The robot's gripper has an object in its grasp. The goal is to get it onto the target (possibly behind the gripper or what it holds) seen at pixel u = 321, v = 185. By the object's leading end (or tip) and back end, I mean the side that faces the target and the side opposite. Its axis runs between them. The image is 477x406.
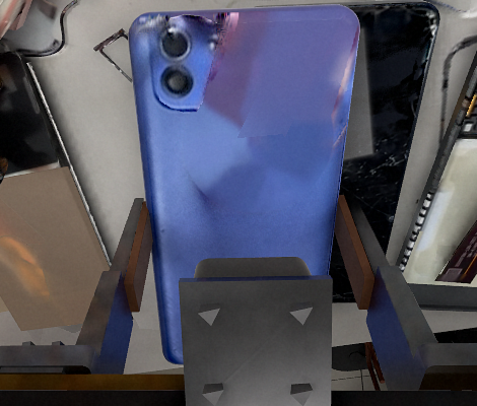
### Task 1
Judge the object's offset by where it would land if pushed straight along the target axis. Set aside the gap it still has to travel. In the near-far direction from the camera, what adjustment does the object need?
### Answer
Move it farther from the camera.
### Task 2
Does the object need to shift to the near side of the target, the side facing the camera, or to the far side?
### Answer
far
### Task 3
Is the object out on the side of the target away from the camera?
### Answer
No
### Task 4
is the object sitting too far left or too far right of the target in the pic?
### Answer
too far left
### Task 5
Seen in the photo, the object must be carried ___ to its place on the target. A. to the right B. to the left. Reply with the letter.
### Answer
A
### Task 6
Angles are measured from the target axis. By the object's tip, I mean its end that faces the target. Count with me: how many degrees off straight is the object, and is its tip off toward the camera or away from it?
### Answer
3.7 degrees, away from the camera.
